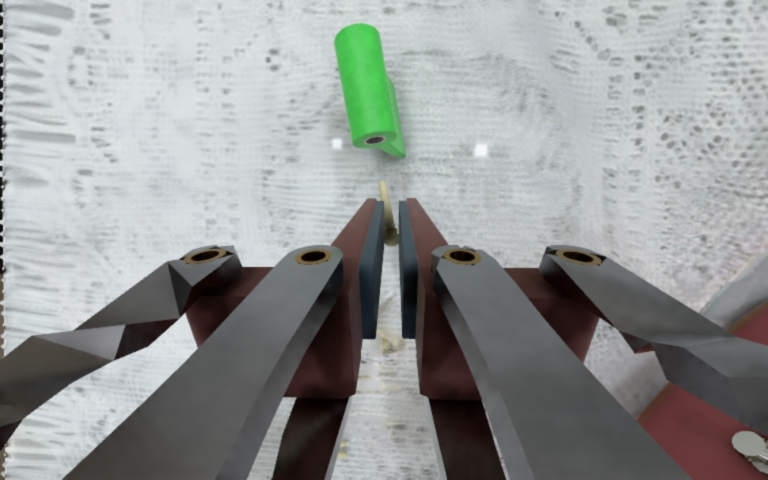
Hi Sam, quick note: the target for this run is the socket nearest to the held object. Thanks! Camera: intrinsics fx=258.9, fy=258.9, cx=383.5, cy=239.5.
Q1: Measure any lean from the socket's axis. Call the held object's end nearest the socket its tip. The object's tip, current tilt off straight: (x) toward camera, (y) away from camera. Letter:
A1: y

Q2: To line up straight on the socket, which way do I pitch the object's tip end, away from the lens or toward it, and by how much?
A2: Toward the lens, 13°
